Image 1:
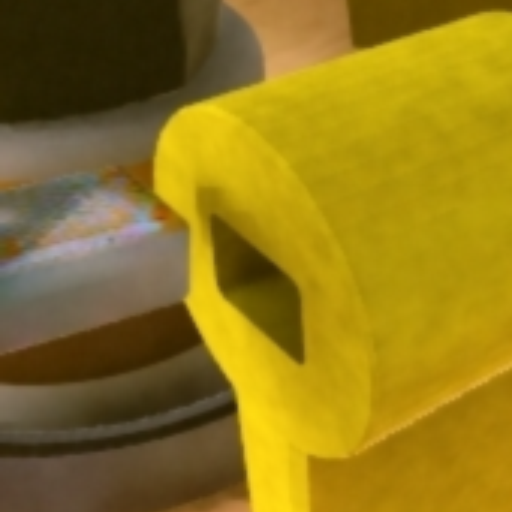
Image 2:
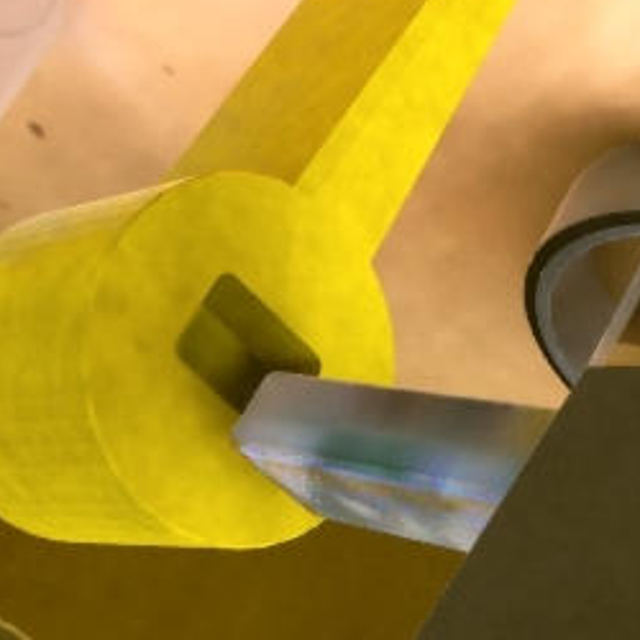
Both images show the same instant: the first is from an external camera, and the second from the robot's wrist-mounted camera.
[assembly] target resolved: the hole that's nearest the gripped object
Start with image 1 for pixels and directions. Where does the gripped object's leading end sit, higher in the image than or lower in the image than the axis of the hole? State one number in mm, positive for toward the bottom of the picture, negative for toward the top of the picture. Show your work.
Leading end at [160, 229], hole at [256, 288]
Gap along the axis ≈ 5.4 mm
Pushed straight in, it lands at [217, 208]
Its miss has a component of 89.5 px toward the top of the picture
Scale that way ≈ 10.4 px/mm
Offset = 89.5 / 10.4 = 8.6 mm
Answer: -8.6
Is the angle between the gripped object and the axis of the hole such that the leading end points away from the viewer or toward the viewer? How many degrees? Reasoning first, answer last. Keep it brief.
If it were straight, the gripped object would be seen about 71° from end-on
It's seen about 69° from end-on
Its back end leans 71 - 69 = 2° toward the viewer, so its leading end points away from the viewer
Answer: away, 2°
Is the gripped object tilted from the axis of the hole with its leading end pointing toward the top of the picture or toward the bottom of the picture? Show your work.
Leading end at [160, 229]
10 mm back along its center line: [40, 260]
If it were straight, that would be at [44, 273]
The difference has a component of 14.0 px toward the top of the picture
At about 11.48 px/mm, that's 14.0 / 11.48 = 1.2 mm
Its back end leans asin(1.2 / 10) = 7° that way, so its leading end points toward the bottom of the picture
Answer: down
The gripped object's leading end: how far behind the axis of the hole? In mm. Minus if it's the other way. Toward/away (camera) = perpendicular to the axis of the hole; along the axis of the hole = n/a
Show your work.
Image 1: leading end at [160, 229], hole at [256, 288]
Image 2: leading end at [290, 443], hole at [250, 356]
Let g be the gap along the axis, d the offset away from image 1's camera, and s the offset downward in image 1
s ≈ -8.6 mm
In image 1 it looks 5.1 mm out along the axis: 0.93 g + 0.36 d + 0.01 s = 5.1
In image 2 it looks 3.1 mm out along the axis: 0.56 g + 0.82 d + 0.04 s = 3.1
Solving: g = 5.4 mm, d = 0.5 mm
Answer: 0.5
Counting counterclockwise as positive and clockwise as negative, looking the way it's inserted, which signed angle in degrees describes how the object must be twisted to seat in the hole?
-4°
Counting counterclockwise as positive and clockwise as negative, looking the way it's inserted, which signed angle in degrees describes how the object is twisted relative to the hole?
4°
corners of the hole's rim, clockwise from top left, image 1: [208, 207], [300, 285], [305, 370], [216, 291]
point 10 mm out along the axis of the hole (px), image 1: [150, 334]
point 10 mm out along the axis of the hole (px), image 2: [309, 350]
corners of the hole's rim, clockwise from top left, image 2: [225, 266], [326, 363], [275, 447], [169, 350]
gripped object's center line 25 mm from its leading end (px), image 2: [453, 473]
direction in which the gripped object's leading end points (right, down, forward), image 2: [-0.60, 0.01, 0.80]
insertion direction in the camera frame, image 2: [-0.62, 0.13, 0.77]
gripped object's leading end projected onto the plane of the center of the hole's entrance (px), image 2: [258, 444]
